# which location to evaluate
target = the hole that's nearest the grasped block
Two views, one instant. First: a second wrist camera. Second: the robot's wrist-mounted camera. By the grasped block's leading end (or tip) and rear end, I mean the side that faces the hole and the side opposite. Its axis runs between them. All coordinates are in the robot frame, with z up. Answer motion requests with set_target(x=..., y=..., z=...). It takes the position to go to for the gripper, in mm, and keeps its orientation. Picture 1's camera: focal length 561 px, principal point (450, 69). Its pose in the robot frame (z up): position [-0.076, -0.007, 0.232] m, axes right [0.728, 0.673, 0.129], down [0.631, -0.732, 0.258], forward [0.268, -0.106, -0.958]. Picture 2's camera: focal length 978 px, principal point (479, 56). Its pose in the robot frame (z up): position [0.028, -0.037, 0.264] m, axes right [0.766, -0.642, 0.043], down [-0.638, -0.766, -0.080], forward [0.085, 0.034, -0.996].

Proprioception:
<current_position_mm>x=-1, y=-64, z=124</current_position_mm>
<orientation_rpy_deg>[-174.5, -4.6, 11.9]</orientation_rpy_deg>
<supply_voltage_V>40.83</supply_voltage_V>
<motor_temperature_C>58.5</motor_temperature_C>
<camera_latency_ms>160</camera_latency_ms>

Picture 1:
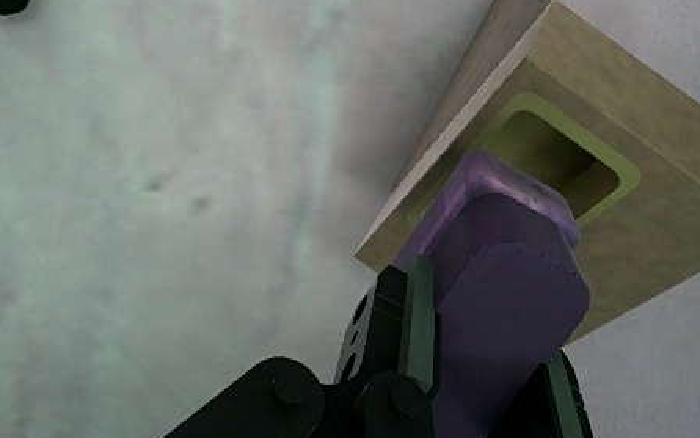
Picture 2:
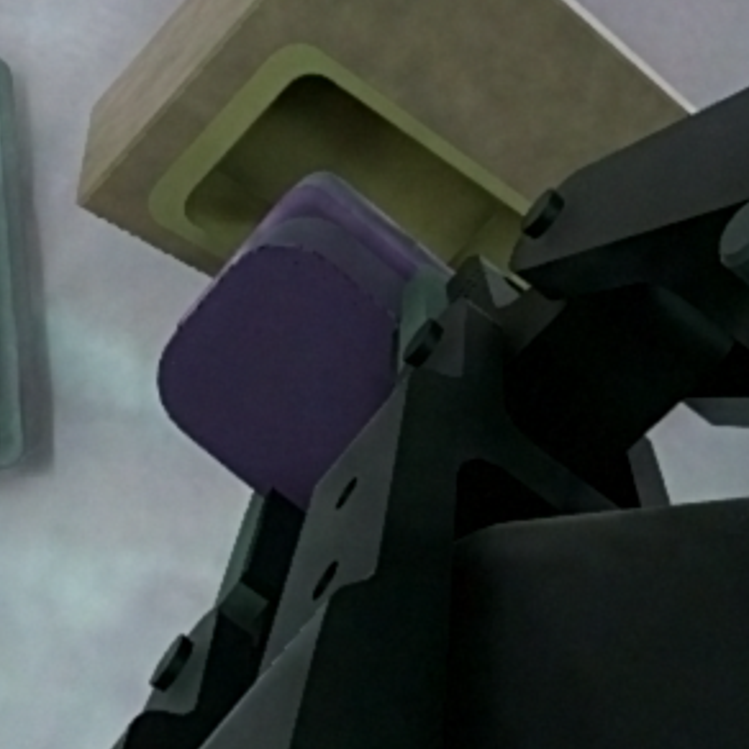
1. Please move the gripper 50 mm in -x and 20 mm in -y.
set_target(x=-51, y=-84, z=124)
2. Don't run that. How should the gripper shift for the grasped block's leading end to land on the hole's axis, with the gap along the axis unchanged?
set_target(x=4, y=-59, z=128)
